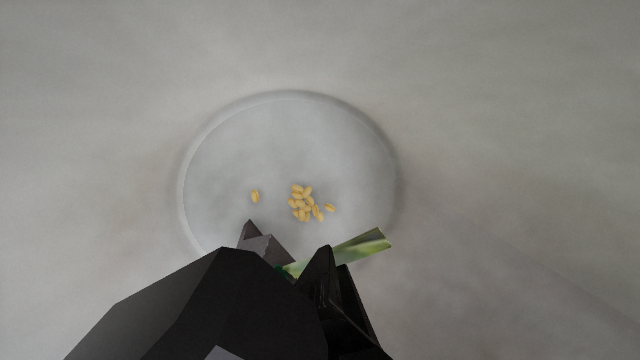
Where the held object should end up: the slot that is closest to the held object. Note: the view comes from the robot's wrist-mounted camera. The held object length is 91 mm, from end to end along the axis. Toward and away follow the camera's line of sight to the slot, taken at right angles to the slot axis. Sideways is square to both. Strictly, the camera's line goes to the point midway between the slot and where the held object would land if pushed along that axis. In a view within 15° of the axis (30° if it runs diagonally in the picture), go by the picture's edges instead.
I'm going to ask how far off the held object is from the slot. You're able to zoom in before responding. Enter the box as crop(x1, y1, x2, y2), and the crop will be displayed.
crop(220, 210, 340, 330)
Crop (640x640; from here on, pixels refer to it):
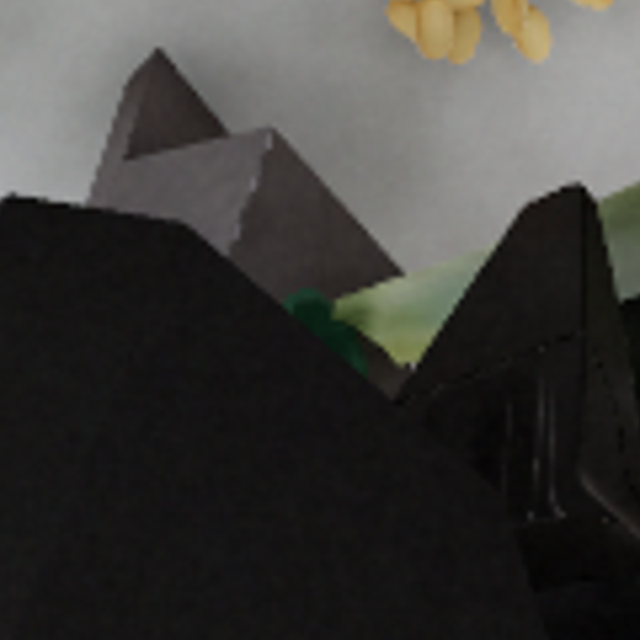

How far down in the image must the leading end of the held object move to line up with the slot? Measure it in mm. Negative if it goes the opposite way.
1.0

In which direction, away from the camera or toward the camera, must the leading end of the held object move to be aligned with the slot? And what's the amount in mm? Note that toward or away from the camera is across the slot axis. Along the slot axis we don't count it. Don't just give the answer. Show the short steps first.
Leading end at (366, 328), slot at (328, 341)
Gap along the axis ≈ 1.4 mm
Pushed straight in, it lands at (359, 329)
Its miss has a component of 32.3 px away from the camera
Scale that way ≈ 3.42 px/mm
Offset = 32.3 / 3.42 = 9.4 mm
Final answer: toward, 9.4 mm

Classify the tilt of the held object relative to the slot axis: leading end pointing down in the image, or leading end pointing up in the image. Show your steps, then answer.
Leading end at (366, 328)
30 mm back along its center line: (514, 271)
If it were straight, that would be at (529, 300)
The difference has a component of 31.0 px up in the image
At about 6.91 px/mm, that's 31.0 / 6.91 = 4.5 mm
Its tail end leans asin(4.5 / 30) = 9° that way, so its leading end points down in the image
Final answer: down

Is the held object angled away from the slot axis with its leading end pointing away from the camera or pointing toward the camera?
away
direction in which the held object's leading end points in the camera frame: [-0.83, 0.45, 0.32]
